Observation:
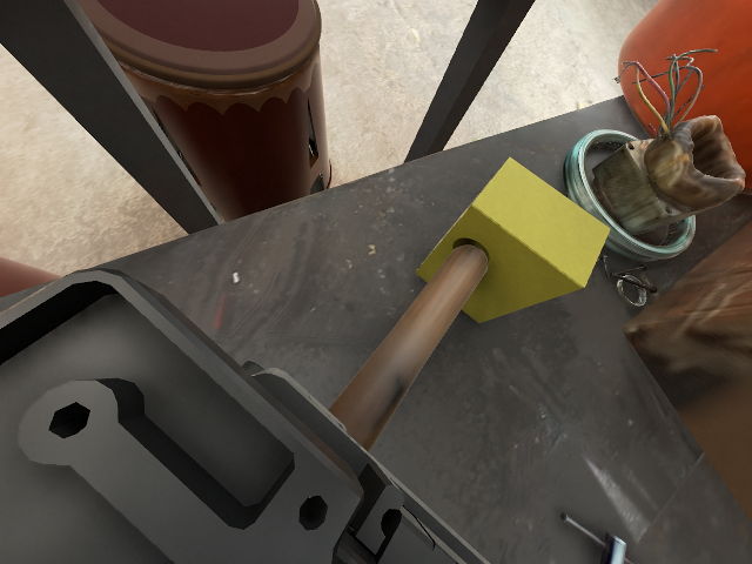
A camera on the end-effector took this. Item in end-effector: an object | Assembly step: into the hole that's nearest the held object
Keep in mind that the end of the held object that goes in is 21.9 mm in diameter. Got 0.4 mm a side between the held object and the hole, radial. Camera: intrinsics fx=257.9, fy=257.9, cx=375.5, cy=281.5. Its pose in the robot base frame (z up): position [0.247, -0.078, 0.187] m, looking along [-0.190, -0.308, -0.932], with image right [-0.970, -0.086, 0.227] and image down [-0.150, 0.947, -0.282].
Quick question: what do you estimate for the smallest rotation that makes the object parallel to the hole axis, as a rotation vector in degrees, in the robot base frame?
[-4, 3, 2]

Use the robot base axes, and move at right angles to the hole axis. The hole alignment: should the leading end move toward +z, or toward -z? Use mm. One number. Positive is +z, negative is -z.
-1

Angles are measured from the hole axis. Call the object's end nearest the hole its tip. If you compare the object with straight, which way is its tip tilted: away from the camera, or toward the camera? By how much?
Away from the camera, 5 degrees

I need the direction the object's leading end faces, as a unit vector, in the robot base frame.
[-0.58, -0.81, -0.08]

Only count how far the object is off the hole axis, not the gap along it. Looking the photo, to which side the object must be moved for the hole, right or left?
Left

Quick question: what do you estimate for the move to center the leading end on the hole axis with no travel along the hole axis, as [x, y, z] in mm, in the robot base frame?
[1.7, -1.2, -0.5]
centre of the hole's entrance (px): (470, 252)
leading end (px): (472, 256)
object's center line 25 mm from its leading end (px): (451, 284)
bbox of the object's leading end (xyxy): [457, 243, 488, 268]
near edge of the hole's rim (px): (478, 241)
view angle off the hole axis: 52°
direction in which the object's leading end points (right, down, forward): [0.61, -0.66, 0.44]
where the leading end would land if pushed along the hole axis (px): (473, 254)
